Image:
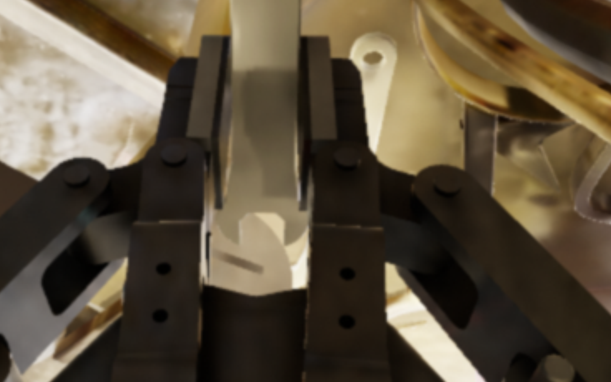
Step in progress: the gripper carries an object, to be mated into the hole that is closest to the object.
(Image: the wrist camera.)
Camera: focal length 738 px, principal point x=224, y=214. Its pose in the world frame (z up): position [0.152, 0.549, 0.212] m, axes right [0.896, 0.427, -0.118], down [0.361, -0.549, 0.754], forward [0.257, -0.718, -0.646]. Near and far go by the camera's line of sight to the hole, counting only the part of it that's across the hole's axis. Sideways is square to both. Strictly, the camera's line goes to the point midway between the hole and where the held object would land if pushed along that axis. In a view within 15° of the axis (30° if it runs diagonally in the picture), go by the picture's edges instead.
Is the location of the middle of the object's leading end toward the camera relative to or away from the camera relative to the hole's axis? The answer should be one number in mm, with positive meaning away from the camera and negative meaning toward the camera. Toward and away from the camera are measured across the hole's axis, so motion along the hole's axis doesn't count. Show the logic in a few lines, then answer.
Leading end at x=262, y=242, hole at x=228, y=258
Gap along the axis ≈ 36.3 mm
Pushed straight in, it lands at x=212, y=298
Its miss has a component of 40.2 px toward the camera
Scale that way ≈ 2.19 px/mm
Offset = 40.2 / 2.19 = 18.4 mm
Answer: -18.4

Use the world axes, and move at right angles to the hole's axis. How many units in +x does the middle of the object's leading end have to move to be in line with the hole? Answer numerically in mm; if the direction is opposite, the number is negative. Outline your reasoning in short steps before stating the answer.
Move right ≈ -5.1 mm, along [0.90, 0.00, 0.44]
Move away from the camera ≈ 18.4 mm, along [0.44, 0.00, -0.90]
x: -5.1 × 0.9 + 18.4 × 0.44 = 3.5 mm
Answer: 3.5

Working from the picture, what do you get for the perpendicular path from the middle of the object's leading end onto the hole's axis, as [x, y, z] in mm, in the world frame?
[3.5, 0.0, -18.7]

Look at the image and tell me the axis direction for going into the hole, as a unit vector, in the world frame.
[0.00, -1.00, 0.00]

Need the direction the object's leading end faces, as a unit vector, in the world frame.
[0.46, -0.89, 0.01]

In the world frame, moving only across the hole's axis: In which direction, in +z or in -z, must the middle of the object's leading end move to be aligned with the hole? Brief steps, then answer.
Move right ≈ -5.1 mm, along [0.90, 0.00, 0.44]
Move away from the camera ≈ 18.4 mm, along [0.44, 0.00, -0.90]
z: -5.1 × 0.44 + 18.4 × -0.9 = -18.8 mm
Answer: -z
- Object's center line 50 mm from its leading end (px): x=263, y=118
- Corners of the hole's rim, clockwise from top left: x=192, y=241, x=263, y=266, x=262, y=275, x=191, y=250
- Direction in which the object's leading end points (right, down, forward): [0.03, 0.66, 0.75]
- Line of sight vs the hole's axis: 42 deg
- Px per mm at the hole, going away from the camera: 2.1
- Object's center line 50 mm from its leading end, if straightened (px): x=352, y=141
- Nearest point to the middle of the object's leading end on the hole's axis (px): x=276, y=201
